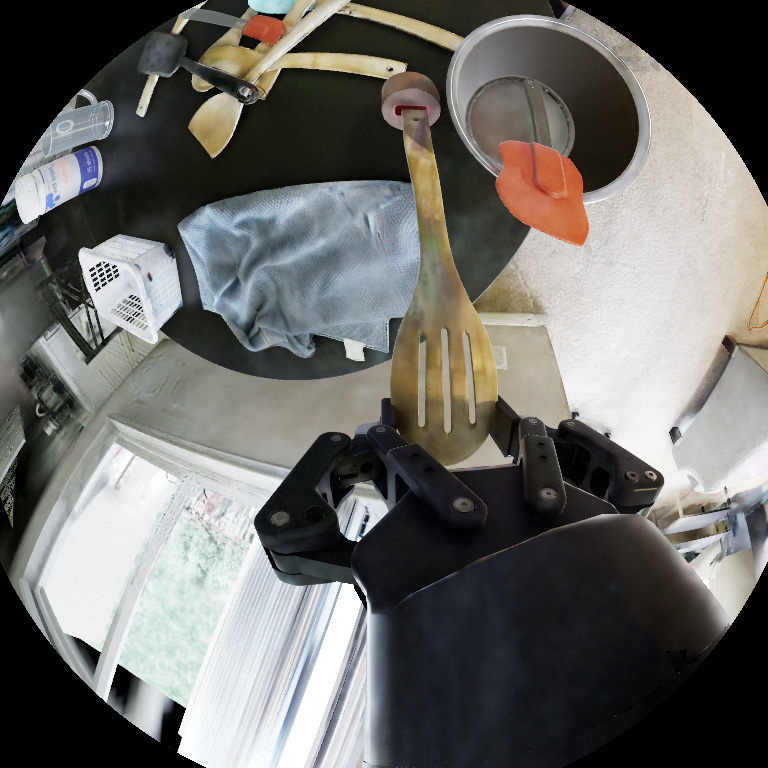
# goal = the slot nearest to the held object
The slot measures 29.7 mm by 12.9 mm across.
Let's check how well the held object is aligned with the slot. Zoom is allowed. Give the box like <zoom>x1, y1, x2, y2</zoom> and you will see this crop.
<zoom>360, 80, 460, 180</zoom>
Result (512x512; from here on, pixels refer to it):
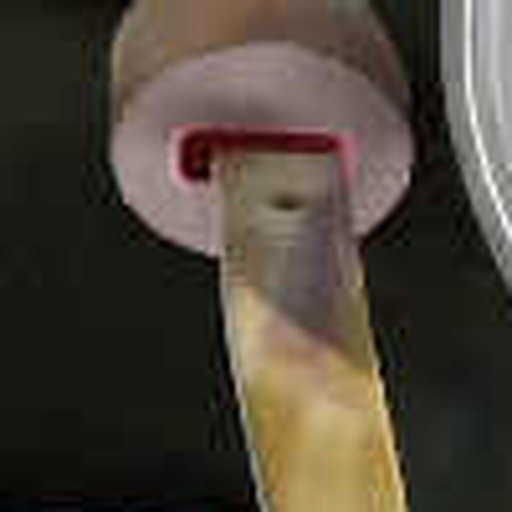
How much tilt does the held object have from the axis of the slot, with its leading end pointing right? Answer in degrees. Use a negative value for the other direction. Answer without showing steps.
-1
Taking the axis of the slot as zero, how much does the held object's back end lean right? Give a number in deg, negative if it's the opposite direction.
1
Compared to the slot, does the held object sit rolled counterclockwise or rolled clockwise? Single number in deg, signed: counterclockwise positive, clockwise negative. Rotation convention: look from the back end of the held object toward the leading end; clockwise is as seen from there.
0
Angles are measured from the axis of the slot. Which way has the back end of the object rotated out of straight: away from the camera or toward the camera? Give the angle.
Toward the camera, 3°
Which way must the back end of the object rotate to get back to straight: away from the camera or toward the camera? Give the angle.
Away from the camera, 3°
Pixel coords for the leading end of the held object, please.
x=279, y=161
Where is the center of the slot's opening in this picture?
x=262, y=158
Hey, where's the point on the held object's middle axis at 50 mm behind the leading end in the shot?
x=304, y=305
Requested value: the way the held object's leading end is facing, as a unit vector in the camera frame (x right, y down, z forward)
[-0.02, -0.99, 0.11]
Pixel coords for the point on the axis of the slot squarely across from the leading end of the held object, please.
x=263, y=163
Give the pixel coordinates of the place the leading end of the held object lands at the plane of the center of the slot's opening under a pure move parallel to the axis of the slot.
x=278, y=156
